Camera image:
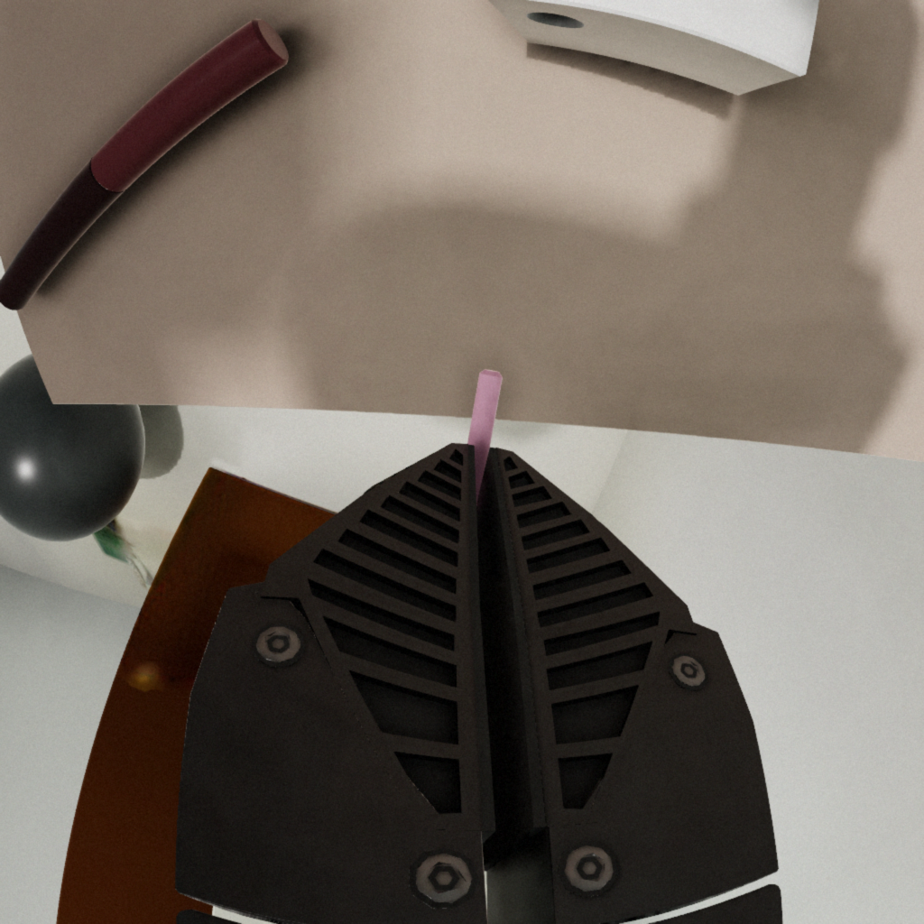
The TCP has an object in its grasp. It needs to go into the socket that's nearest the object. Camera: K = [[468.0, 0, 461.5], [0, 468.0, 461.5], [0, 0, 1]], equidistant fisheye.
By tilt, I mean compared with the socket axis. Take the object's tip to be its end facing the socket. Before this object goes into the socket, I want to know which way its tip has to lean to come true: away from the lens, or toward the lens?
Toward the lens

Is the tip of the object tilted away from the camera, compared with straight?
Yes

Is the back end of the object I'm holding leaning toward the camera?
Yes.
